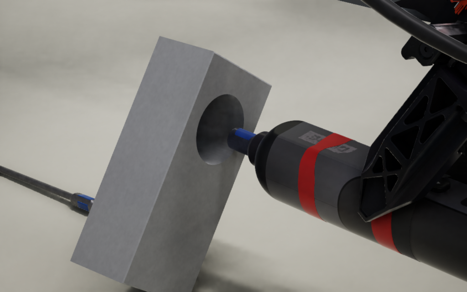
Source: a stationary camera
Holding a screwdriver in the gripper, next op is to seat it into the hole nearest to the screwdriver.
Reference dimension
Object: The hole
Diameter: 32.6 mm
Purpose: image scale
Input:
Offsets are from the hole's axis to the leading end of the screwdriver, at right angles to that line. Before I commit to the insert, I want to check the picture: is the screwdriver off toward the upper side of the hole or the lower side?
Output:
It's off toward the lower side in the picture.
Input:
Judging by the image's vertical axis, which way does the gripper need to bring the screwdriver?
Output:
Up
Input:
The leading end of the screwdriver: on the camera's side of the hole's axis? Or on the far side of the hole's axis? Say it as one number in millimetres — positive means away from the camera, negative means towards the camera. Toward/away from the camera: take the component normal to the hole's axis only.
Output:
9.5
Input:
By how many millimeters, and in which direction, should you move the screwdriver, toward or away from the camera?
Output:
9.5 mm toward the camera
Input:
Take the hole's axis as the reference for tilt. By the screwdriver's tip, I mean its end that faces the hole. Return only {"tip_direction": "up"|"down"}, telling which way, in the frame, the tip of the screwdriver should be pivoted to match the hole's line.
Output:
{"tip_direction": "down"}
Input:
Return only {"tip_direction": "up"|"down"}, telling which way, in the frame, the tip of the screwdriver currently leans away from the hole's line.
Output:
{"tip_direction": "up"}
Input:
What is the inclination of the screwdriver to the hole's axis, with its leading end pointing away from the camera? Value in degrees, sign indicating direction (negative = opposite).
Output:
3.9
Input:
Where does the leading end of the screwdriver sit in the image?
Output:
[234, 138]
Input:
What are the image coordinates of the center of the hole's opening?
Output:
[220, 129]
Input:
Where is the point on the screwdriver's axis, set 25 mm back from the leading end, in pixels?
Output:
[274, 154]
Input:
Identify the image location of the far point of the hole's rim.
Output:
[241, 136]
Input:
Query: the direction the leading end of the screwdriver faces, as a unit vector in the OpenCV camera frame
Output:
[-0.70, -0.29, 0.65]
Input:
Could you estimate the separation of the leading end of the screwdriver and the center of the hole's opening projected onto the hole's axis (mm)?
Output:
2.0
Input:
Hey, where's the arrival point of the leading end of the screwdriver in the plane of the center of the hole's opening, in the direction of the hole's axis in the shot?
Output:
[231, 136]
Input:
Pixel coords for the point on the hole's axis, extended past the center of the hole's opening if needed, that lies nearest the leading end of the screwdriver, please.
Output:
[223, 130]
